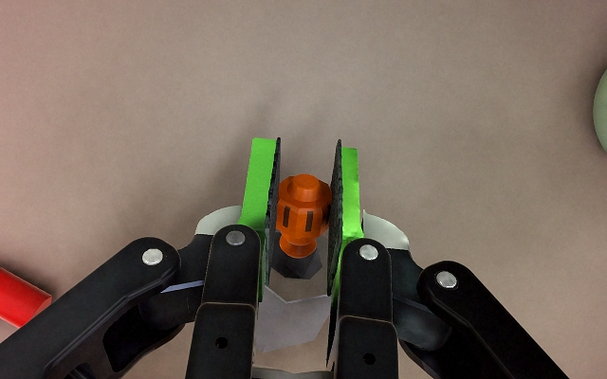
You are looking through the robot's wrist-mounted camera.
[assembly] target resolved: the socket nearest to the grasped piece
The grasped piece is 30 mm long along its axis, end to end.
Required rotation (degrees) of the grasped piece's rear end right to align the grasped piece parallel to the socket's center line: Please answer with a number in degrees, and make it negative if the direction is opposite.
12

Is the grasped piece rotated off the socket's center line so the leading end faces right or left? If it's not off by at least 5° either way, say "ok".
right

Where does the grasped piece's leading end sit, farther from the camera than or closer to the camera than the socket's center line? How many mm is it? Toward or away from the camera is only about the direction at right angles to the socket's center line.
3 mm closer

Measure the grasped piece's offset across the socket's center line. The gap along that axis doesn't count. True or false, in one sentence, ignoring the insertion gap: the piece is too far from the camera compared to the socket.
False, it is not too far from the camera.
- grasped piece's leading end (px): [297, 248]
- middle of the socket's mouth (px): [292, 254]
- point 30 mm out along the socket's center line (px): [319, 194]
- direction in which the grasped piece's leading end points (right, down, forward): [-0.10, 0.80, 0.59]
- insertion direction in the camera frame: [-0.32, 0.75, 0.58]
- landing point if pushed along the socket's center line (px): [291, 261]
